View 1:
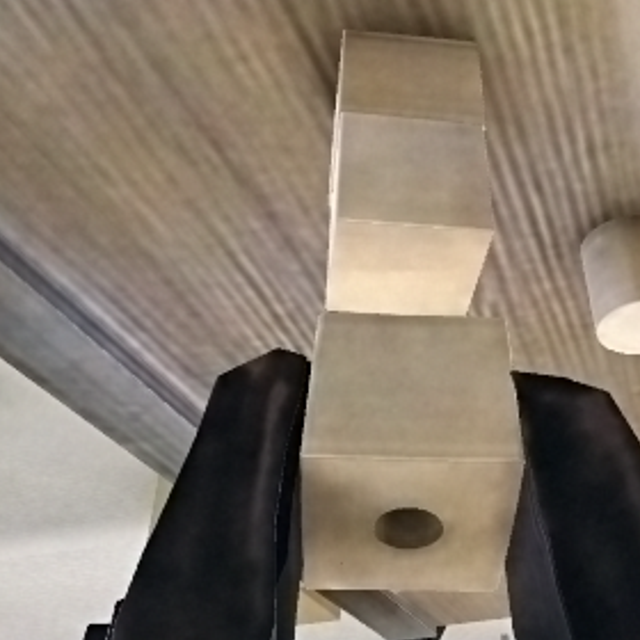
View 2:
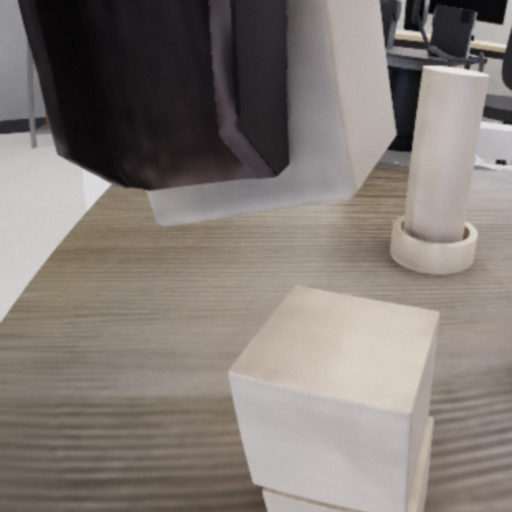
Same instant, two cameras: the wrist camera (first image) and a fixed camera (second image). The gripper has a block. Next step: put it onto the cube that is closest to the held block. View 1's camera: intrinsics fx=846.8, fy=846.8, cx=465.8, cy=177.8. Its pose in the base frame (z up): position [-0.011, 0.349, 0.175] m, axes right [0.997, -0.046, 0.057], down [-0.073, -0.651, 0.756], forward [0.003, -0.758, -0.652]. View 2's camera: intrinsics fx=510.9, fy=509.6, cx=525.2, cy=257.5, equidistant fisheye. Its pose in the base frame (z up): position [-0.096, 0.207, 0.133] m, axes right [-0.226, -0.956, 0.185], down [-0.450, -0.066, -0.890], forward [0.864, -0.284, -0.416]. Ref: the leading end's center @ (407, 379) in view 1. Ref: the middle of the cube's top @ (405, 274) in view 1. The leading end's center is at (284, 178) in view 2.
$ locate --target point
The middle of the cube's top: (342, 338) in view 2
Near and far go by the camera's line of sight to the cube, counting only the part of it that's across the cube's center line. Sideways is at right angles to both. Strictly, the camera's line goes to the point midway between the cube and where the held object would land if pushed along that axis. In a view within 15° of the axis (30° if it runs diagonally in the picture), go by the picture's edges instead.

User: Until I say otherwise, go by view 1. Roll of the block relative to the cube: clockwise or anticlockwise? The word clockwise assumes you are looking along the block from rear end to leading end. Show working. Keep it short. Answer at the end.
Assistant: Across its leading end, its midline runs from (317, 376) to (495, 381)
Matched to the cube, that would run from (317, 372) to (494, 385)
So it's rolled about 4° anticlockwise
=> anticlockwise
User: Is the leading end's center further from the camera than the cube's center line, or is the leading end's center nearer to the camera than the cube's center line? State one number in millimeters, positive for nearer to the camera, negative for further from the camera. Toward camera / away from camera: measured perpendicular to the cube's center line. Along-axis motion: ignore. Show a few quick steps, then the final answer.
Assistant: View 1: leading end at (407, 379), cube at (405, 274)
View 2: leading end at (284, 178), cube at (342, 338)
Let g be the gap along the axis, d the offset away from view 1's camera, and s the offset to the right in view 1
s ≈ 0.0 mm
In view 1 it looks 17.1 mm out along the axis: 0.82 g + 0.57 d = 17.1
In view 2 it looks -9.6 mm across the axis (right is positive): 0.99 d + 0.17 s = -9.6
Solving: g = 27.6 mm, d = -9.7 mm
=> 9.7
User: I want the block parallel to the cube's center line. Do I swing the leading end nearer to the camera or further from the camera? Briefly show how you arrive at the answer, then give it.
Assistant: If it were straight, the block would be seen about 62° from end-on
It's seen about 47° from end-on
Its rear end leans 62 - 47 = 15° nearer to the camera, so its leading end points further from the camera
=> nearer
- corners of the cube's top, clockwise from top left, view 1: (334, 220), (496, 231), (466, 319), (324, 312)
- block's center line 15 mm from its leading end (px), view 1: (406, 454)
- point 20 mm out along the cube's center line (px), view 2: (344, 230)
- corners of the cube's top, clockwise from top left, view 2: (293, 282), (441, 309), (413, 413), (224, 370)
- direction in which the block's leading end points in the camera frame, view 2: [0.08, 0.88, 0.47]
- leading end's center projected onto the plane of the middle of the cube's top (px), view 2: (288, 331)
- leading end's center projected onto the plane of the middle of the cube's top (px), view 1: (405, 244)
